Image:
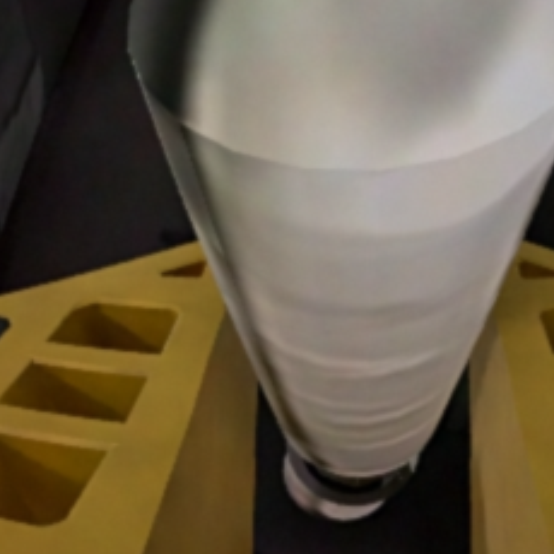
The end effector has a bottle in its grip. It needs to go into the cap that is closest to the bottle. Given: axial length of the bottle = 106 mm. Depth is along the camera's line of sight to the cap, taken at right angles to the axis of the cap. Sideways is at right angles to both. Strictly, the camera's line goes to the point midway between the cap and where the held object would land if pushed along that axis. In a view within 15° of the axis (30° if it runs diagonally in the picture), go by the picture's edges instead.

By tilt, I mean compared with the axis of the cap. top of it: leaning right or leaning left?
left
